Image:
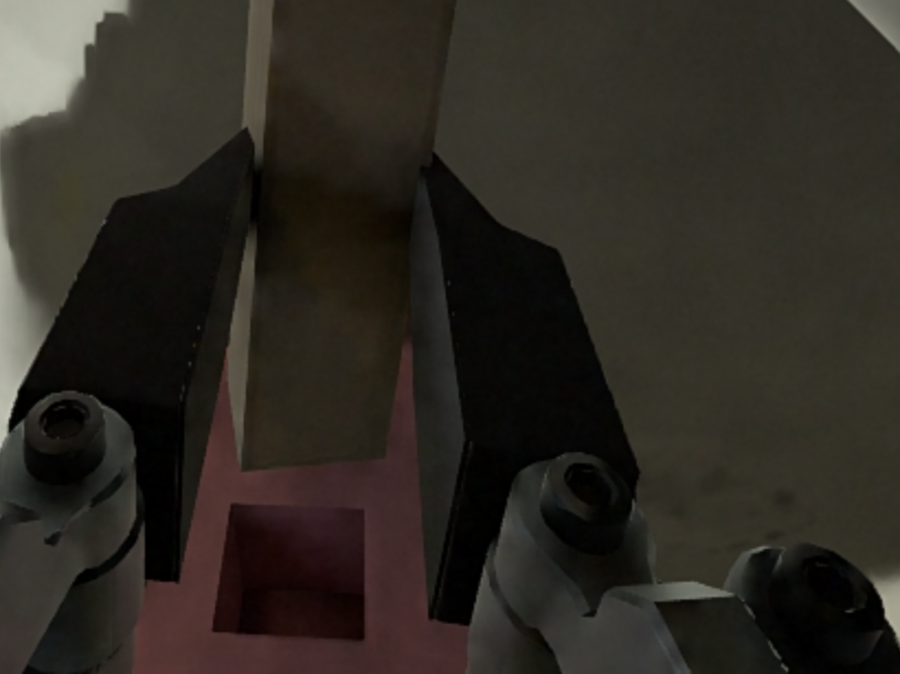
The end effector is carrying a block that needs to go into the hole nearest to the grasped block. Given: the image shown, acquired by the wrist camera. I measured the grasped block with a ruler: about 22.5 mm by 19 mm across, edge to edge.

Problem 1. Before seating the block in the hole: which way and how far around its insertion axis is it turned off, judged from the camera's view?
counterclockwise 14.4°
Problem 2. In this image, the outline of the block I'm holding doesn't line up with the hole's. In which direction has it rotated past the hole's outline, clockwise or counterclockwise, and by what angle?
Counterclockwise, 14.4°.
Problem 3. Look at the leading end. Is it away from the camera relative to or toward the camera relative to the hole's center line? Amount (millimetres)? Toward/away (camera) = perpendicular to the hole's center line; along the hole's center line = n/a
away, 3.0 mm
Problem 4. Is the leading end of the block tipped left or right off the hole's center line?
left
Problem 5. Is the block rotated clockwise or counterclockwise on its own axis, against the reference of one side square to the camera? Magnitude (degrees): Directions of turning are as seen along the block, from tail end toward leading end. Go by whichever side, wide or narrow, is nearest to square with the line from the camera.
counterclockwise, 15.4°
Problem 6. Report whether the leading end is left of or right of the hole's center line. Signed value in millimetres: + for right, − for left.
3.8
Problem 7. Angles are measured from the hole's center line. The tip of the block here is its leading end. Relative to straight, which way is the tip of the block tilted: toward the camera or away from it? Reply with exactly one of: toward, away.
toward
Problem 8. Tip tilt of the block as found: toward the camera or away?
As found, the tip is tilted 6.2° toward the camera.
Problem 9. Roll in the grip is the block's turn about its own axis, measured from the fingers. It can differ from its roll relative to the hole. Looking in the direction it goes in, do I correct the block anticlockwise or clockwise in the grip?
clockwise
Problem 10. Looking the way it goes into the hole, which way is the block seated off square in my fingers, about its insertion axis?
Counterclockwise
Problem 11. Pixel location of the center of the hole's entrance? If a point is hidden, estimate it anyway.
[292, 566]
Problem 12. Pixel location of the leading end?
[302, 416]
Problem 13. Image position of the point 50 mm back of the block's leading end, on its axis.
[331, 140]
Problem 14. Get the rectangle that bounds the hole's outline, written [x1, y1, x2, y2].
[211, 503, 365, 640]
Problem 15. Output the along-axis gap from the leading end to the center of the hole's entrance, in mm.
35.3 mm
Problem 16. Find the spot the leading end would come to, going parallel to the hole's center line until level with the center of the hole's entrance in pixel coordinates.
[312, 547]
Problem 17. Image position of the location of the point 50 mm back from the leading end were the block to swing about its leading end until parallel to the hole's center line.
[283, 163]
